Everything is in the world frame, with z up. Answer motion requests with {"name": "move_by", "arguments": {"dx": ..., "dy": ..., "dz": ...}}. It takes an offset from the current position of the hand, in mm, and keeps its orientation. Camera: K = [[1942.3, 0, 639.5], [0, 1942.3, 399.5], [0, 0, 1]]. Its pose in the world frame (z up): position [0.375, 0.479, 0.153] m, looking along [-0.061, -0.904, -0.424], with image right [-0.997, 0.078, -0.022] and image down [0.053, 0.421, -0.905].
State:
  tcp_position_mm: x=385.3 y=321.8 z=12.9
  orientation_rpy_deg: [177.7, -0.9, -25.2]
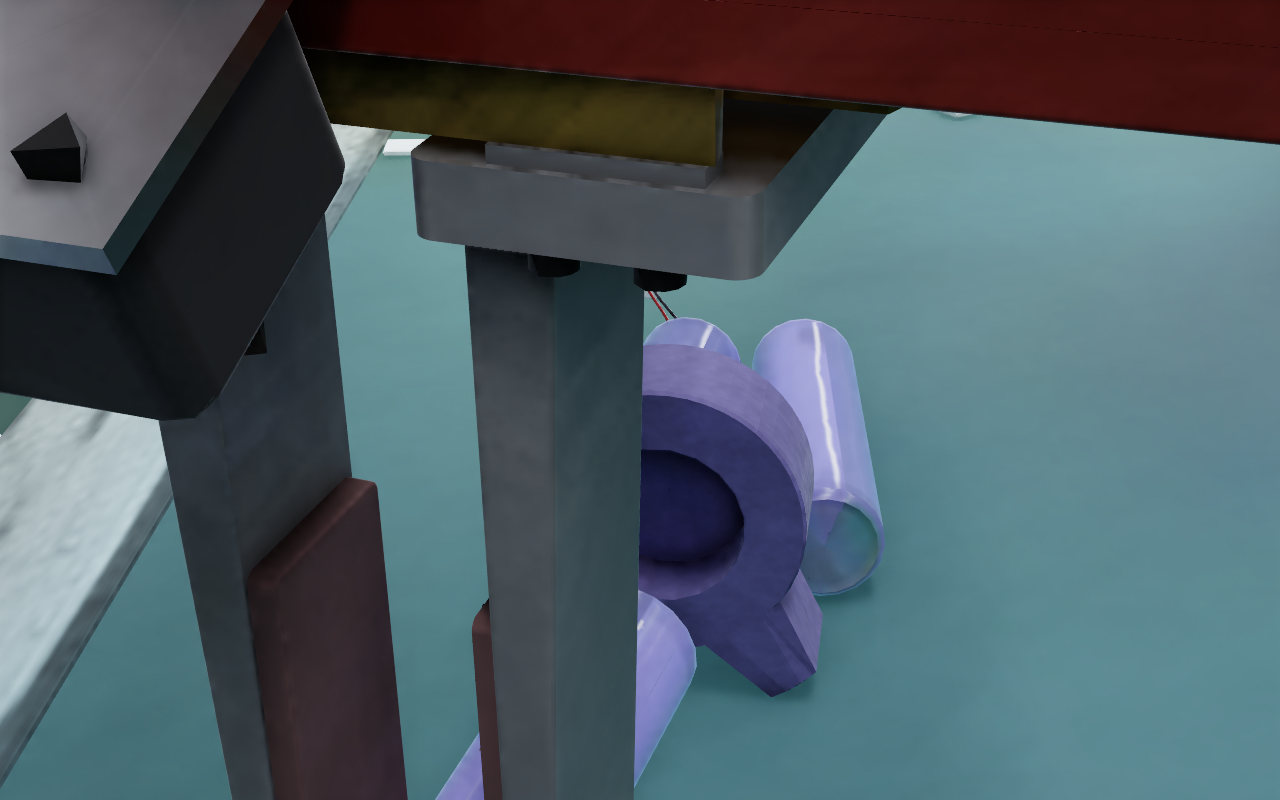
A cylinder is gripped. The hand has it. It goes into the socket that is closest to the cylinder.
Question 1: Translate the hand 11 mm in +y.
{"name": "move_by", "arguments": {"dx": 0.0, "dy": 11.0, "dz": 0.0}}
